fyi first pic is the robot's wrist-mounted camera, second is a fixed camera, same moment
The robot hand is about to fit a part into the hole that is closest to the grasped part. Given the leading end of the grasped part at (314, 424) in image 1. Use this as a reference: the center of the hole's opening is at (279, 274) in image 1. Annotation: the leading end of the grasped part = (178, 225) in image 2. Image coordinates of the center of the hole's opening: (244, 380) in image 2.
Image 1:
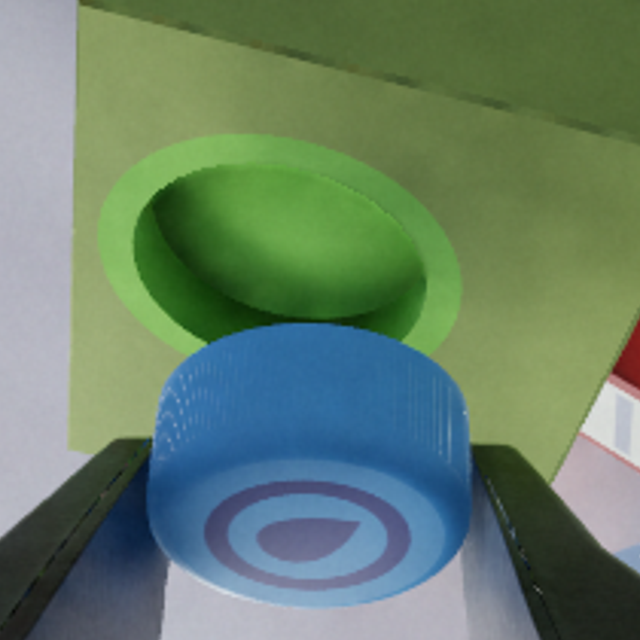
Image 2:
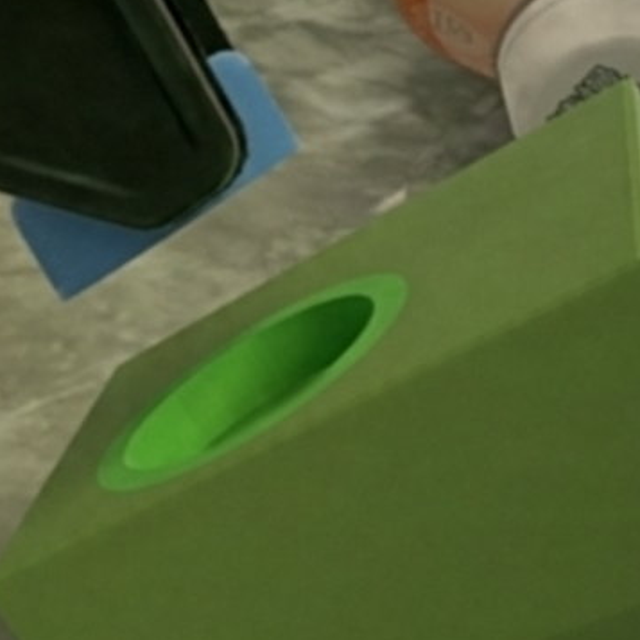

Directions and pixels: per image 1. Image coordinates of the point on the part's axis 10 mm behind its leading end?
(309, 503)
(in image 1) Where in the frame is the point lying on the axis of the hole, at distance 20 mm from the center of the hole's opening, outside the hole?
(242, 412)
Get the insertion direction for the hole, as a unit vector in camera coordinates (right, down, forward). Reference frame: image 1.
[0.13, -0.74, 0.66]
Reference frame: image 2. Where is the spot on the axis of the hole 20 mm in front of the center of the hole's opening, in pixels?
(152, 242)
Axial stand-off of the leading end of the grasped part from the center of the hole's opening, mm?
19 mm
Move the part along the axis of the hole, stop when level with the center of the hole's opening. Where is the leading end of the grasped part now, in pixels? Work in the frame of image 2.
(262, 352)
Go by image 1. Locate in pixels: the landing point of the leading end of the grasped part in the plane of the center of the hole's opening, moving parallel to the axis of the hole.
(342, 294)
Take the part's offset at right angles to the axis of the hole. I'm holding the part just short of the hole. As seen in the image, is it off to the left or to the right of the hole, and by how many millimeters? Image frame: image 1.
To the right, 8 mm
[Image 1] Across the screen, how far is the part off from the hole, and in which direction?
8 mm to the right
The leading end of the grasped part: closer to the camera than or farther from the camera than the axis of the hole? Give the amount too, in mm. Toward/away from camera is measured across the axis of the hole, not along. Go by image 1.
Farther, 1 mm
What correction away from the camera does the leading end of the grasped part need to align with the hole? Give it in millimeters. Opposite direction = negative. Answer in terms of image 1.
-1
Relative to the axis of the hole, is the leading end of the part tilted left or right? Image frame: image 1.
Left
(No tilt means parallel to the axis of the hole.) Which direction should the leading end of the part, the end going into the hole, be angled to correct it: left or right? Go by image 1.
right
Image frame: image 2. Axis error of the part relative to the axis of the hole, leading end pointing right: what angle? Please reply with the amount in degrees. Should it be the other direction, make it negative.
-2
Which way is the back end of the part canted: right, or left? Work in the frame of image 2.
It's canted right.
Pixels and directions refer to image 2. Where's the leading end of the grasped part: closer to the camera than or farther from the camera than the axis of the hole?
Farther
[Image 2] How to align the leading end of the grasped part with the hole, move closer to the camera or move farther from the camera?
Closer
